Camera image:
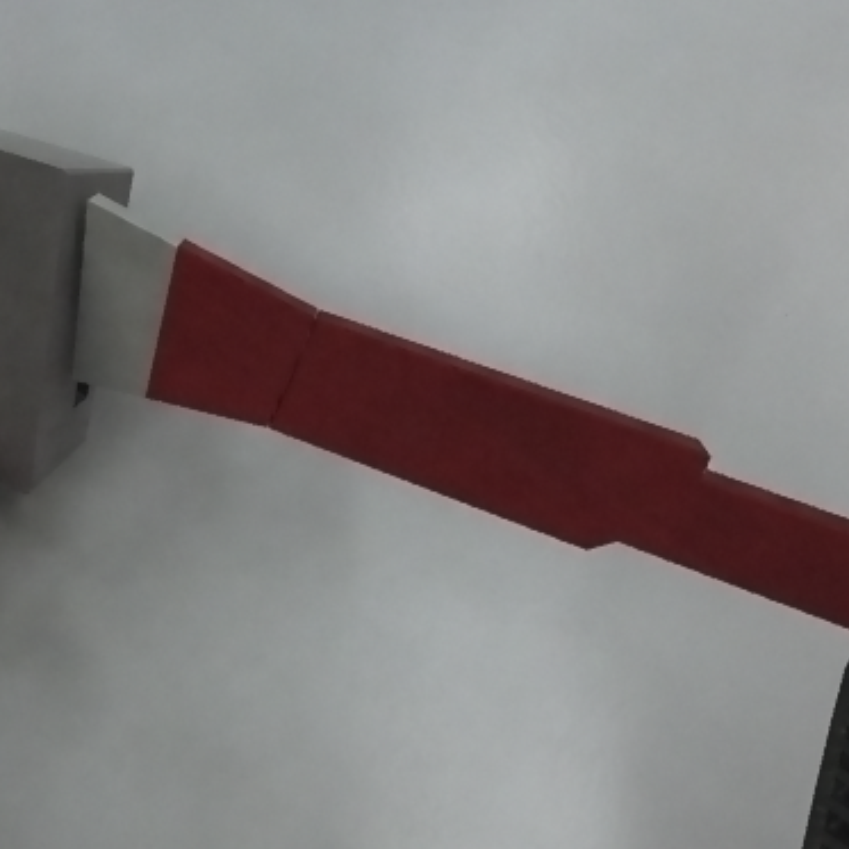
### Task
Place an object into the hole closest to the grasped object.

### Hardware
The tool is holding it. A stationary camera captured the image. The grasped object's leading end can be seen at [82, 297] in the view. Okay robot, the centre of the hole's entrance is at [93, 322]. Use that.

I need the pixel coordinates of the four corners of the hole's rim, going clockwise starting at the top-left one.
[102, 227], [117, 223], [87, 397], [73, 408]
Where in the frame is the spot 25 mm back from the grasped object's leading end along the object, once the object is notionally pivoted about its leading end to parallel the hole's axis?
[254, 359]
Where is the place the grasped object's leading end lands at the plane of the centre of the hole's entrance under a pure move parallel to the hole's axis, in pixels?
[76, 294]
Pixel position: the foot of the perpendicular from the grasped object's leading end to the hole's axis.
[99, 324]
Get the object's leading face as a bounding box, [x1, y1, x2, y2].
[71, 191, 97, 380]
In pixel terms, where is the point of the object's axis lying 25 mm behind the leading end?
[254, 359]
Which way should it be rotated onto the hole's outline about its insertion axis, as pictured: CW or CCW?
CW
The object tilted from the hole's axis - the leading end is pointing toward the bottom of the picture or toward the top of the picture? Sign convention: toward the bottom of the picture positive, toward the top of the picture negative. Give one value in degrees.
0
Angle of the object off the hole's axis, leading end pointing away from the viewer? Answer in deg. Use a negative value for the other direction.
-4
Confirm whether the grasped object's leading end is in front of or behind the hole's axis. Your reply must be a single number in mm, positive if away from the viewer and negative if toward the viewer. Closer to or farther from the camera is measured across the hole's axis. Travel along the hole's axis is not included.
-8.8
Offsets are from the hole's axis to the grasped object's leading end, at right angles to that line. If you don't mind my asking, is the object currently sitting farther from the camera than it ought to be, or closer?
closer
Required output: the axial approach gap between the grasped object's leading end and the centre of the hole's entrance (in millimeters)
1.0
